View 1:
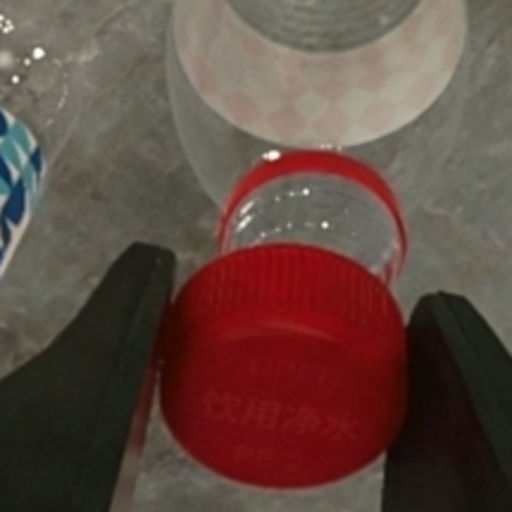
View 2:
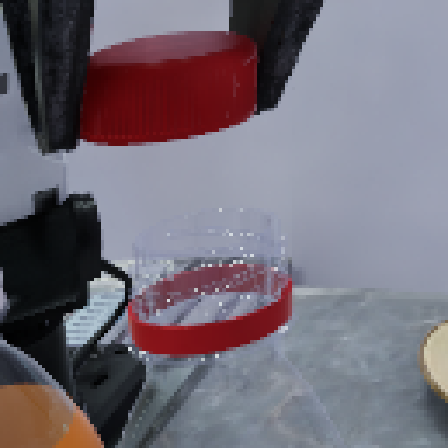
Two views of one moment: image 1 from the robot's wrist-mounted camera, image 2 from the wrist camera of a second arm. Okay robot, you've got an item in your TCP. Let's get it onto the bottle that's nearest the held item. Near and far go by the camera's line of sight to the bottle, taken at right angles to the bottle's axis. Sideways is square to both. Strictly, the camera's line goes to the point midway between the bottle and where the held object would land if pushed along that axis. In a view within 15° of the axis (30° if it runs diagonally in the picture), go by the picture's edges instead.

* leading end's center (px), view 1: (286, 337)
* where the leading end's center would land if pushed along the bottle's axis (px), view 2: (170, 225)
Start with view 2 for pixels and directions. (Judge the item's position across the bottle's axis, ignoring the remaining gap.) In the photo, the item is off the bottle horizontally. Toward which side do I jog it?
The right side
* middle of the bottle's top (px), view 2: (206, 229)
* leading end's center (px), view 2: (166, 119)
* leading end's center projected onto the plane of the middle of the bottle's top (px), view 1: (292, 249)
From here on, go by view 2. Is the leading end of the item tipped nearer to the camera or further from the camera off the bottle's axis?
further
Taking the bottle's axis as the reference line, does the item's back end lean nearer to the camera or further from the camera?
nearer
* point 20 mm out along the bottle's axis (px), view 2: (203, 115)
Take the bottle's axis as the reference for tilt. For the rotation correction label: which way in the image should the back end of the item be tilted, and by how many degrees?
Left, 1.9°
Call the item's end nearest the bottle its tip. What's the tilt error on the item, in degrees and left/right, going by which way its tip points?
1.9° left
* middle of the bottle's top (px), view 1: (310, 295)
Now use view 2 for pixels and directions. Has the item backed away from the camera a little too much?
Yes
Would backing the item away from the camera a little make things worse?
Yes
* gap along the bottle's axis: 19 mm
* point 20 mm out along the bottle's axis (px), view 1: (307, 391)
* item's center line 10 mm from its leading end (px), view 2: (167, 61)
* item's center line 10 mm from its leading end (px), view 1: (282, 398)
